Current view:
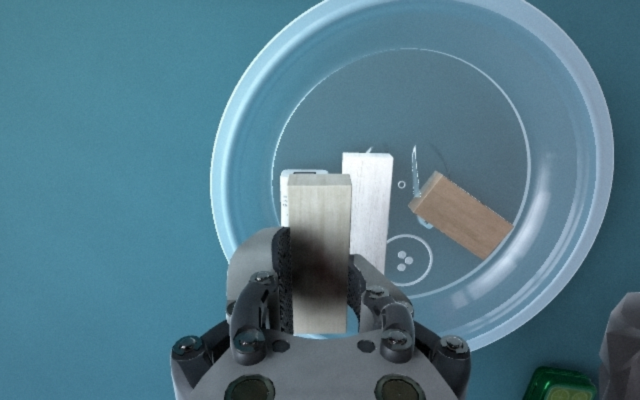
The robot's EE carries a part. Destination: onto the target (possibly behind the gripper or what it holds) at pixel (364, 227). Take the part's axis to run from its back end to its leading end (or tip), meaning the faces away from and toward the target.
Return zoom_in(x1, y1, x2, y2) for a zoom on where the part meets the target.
zoom_in(180, 50, 490, 360)
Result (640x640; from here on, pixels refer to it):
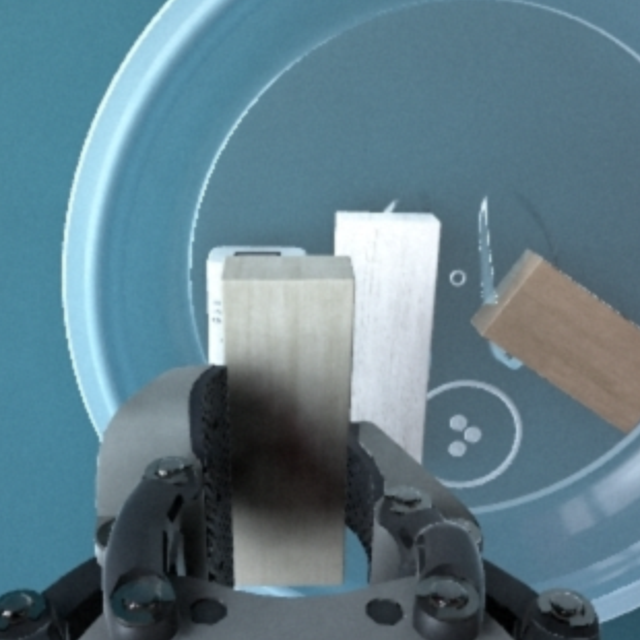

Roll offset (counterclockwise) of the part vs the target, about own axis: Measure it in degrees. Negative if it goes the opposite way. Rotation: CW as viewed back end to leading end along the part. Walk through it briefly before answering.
Across its leading end, its midline runs from (230,416) to (344,415)
Matched to the target, that would run from (230,415) to (344,416)
So it's rolled about 1° counterclockwise
Final answer: +1

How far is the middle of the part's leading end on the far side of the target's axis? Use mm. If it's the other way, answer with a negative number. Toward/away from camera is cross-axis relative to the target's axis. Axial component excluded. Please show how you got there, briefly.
Leading end at (287,415), target at (381,366)
Gap along the axis ≈ 37.9 mm
Pushed straight on, it lands at (287,363)
Its miss has a component of 17.8 px closer to the camera
Scale that way ≈ 3.04 px/mm
Offset = 17.8 / 3.04 = 5.9 mm
Final answer: -5.9

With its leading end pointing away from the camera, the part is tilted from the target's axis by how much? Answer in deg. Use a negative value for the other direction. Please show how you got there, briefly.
Leading end at (287,415)
10 mm back along its center line: (288,438)
If it were straight, that would be at (287,432)
The difference has a component of 5.7 px farther from the camera
At about 3.66 px/mm, that's 5.7 / 3.66 = 1.6 mm
Its back end leans asin(1.6 / 10) = 9° that way, so its leading end points closer to the camera
Final answer: -9
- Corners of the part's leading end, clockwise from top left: (223,255), (350,254), (340,547), (235,548)
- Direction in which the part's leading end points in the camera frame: [-0.01, -0.44, 0.90]
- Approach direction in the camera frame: [0.00, -0.30, 0.96]
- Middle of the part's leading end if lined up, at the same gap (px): (398,419)
